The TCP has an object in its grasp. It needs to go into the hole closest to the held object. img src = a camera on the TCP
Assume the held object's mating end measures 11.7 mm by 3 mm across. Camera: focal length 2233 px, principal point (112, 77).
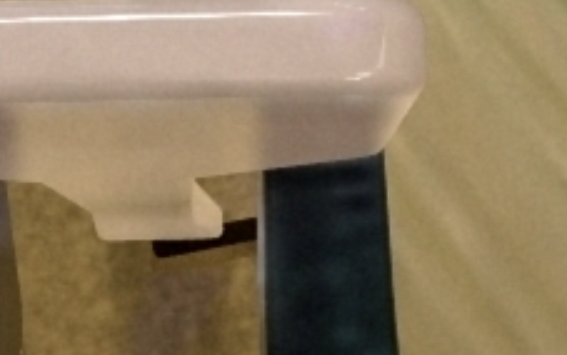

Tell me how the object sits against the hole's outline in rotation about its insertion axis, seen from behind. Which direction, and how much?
Clockwise, 10 degrees
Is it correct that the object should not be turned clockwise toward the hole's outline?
Yes
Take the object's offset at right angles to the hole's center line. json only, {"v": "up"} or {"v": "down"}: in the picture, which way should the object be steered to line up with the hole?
{"v": "down"}
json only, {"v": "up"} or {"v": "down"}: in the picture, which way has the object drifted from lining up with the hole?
{"v": "up"}
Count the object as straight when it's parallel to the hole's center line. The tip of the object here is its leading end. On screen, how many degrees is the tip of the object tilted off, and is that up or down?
6°, down
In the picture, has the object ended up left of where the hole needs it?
Yes
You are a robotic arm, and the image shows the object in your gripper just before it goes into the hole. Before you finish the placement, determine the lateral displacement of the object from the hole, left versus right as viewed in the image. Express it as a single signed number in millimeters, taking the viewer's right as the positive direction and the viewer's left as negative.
-5.1 mm
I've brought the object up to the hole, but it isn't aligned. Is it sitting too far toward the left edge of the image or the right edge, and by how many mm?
The left edge, 5.1 mm
